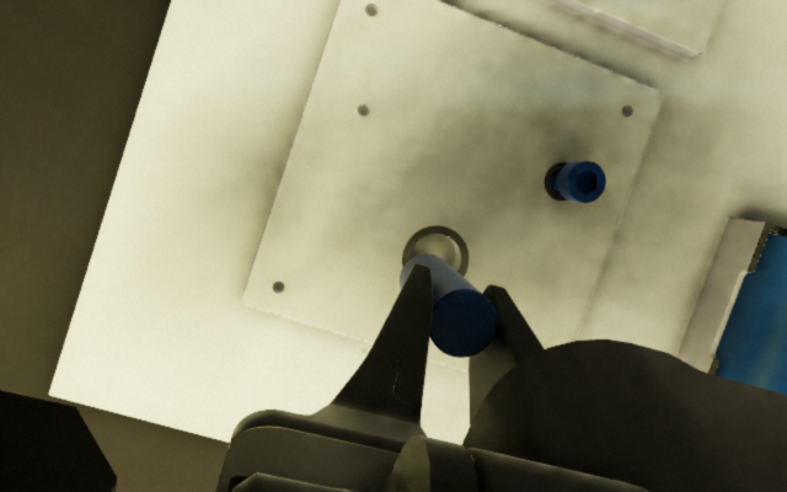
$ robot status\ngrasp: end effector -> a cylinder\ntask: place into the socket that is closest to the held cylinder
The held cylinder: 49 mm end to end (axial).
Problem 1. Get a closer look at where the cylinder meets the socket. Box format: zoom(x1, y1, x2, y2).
zoom(340, 210, 480, 350)
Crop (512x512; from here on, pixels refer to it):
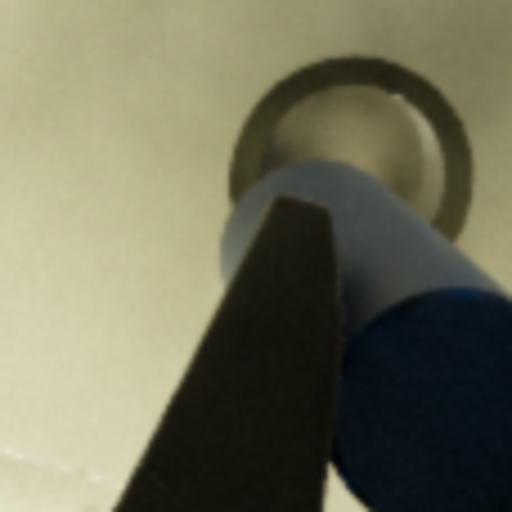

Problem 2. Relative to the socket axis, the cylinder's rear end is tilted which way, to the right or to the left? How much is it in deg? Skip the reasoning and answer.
Left, 1 deg

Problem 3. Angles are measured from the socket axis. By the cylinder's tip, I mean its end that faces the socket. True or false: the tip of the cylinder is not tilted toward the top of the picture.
False

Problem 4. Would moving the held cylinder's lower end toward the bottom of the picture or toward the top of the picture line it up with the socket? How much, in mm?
Up, 4 mm

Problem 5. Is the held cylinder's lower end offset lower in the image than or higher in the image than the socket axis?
Lower
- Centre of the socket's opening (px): [352, 180]
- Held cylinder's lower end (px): [315, 254]
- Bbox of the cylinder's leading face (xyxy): [218, 158, 410, 349]
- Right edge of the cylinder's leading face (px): [411, 252]
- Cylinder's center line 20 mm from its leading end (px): [362, 309]
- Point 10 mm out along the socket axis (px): [377, 197]
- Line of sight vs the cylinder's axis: 16 deg
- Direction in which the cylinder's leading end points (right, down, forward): [-0.13, -0.15, 0.98]
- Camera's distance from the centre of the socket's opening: 21.6 cm

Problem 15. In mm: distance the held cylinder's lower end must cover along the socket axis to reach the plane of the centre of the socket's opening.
Unclear when looking along the axis: probably 13 to 36 mm. A look from the side would settle it.
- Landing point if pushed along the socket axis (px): [279, 223]
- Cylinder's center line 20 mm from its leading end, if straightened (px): [367, 300]
